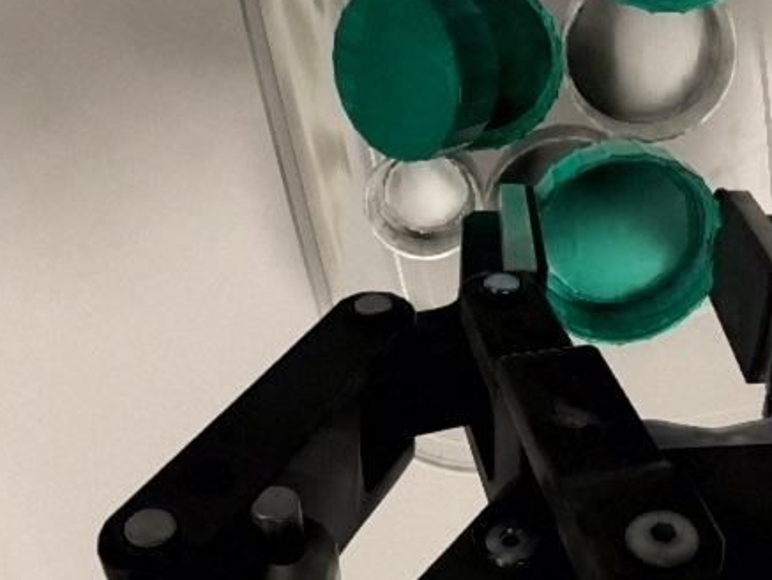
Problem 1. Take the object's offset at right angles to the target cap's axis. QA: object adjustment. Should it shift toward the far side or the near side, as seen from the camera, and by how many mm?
Far side, 3.7 mm
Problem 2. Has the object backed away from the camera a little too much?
No
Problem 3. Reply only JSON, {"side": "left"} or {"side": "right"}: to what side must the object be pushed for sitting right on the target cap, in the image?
{"side": "left"}
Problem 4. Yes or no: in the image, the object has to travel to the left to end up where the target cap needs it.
Yes
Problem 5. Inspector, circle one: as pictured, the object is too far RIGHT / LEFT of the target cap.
Right
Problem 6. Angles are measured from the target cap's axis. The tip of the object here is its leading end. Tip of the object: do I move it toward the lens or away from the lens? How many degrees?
Away from the lens, 3°
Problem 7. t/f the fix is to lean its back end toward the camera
true
